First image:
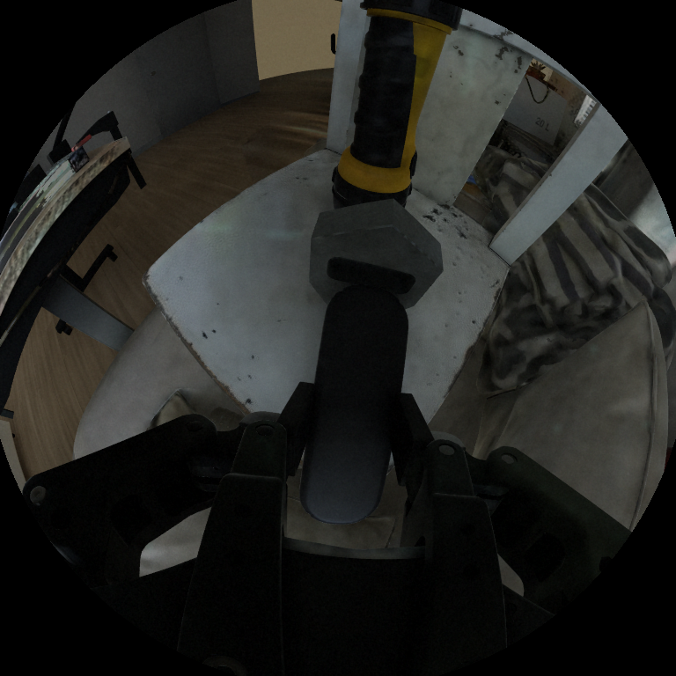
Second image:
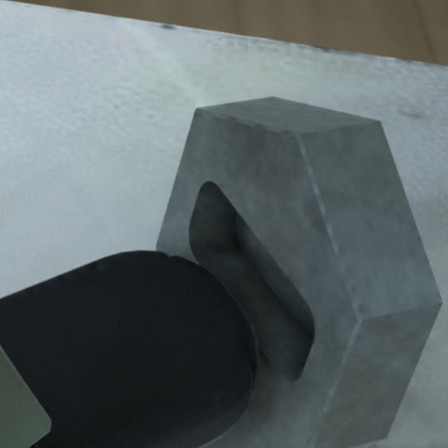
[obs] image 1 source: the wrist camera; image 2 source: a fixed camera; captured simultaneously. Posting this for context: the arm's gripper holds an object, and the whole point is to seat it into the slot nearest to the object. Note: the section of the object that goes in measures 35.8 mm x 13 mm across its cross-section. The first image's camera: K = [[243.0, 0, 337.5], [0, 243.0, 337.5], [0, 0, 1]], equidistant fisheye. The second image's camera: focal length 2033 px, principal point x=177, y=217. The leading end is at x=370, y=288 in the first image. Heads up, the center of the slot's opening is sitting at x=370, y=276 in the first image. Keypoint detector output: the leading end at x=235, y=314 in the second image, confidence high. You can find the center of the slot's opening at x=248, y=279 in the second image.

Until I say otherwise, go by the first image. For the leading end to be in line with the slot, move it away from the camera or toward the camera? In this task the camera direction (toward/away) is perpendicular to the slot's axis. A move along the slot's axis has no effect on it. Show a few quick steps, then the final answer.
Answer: The first image: leading end at x=370, y=288, slot at x=370, y=276
The second image: leading end at x=235, y=314, slot at x=248, y=279
Let g be the gap along the axis, d the offset away from the first image's camera, and s the offset to the right in the first image
s ≈ 0.6 mm
In the first image it looks 5.4 mm out along the axis: 0.8 g + 0.6 d = 5.4
In the second image it looks 5.4 mm across the axis (down is positive): 0.79 d + 0.61 s = 5.4
Solving: g = 2.0 mm, d = 6.4 mm
So: toward
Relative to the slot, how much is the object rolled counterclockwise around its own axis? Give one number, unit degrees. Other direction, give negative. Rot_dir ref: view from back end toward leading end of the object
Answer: -3
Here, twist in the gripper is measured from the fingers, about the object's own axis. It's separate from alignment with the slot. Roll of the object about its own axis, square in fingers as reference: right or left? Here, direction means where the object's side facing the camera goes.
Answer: right
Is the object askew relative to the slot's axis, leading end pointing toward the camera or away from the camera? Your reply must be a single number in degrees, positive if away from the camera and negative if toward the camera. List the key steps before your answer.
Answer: If it were straight, the object would be seen about 56° from end-on
It's seen about 69° from end-on
Its back end leans 69 - 56 = 13° away from the camera, so its leading end points toward the camera
So: -13
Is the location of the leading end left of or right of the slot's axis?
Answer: right
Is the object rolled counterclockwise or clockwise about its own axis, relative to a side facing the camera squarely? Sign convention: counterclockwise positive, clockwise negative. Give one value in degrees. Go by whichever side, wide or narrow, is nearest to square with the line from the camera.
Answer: -14
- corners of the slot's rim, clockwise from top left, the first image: x=329, y=254, x=419, y=276, x=405, y=296, x=325, y=277
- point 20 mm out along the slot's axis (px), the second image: x=149, y=299
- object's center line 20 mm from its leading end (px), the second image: x=135, y=356
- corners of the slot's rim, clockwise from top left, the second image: x=205, y=169, x=321, y=321, x=294, y=394, x=183, y=242
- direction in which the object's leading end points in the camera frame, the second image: [0.86, -0.34, 0.37]
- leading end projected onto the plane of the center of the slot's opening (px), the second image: x=245, y=312
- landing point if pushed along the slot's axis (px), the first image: x=371, y=284
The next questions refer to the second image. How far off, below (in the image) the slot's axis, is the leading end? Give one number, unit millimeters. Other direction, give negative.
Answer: 5.4
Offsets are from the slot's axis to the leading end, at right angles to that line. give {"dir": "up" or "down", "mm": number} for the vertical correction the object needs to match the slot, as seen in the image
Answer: {"dir": "up", "mm": 5.4}
